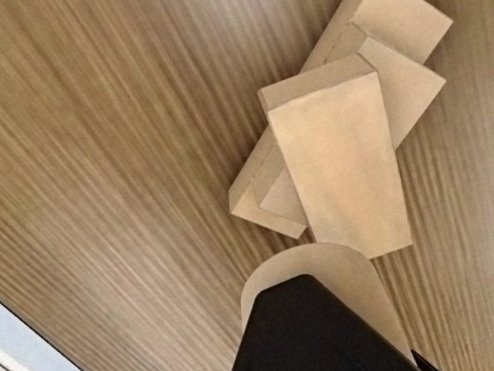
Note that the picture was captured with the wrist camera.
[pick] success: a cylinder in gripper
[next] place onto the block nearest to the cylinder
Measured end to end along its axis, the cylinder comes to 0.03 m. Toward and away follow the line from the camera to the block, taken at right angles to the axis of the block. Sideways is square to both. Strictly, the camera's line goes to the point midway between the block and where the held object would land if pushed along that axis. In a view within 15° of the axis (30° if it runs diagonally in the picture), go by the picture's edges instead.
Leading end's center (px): [309, 294]
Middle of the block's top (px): [348, 185]
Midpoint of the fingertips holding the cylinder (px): [338, 319]
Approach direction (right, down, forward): [-0.16, -0.53, 0.83]
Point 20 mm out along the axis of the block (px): [372, 229]
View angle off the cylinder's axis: 48°
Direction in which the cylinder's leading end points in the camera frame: [-0.12, -0.54, 0.83]
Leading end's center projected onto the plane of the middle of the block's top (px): [281, 201]
